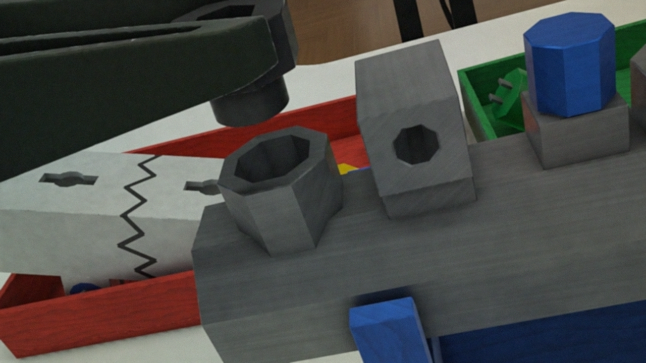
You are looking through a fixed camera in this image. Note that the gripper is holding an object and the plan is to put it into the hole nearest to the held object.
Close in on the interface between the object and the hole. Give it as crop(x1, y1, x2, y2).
crop(130, 0, 400, 270)
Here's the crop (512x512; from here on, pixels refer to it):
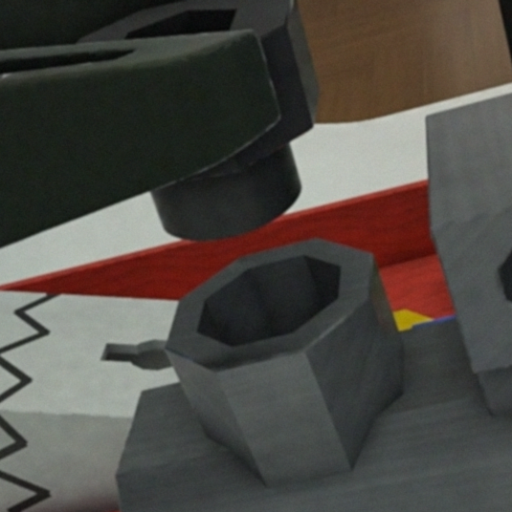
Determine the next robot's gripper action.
Swing the object's upper end 4 deg to the left, pivoting on its lower end. Move the object 0.5 mm away from the viewer. Then push it straight in.
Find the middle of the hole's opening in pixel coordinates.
(269, 299)
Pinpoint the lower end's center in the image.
(232, 205)
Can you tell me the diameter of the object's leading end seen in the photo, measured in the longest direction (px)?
145 px
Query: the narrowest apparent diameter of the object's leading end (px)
61 px
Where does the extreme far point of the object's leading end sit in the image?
(221, 178)
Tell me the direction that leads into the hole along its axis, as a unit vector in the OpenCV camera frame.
[0.28, 0.80, 0.54]
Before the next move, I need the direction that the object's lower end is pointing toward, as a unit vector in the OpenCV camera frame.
[0.22, 0.81, 0.54]
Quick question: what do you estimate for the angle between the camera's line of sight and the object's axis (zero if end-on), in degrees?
66 deg
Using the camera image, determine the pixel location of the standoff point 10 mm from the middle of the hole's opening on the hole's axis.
(241, 229)
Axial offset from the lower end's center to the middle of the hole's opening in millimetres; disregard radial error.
13.5 mm
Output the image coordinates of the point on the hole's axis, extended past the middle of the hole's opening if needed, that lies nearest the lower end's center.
(231, 203)
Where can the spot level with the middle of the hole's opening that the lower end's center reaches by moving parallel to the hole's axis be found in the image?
(270, 300)
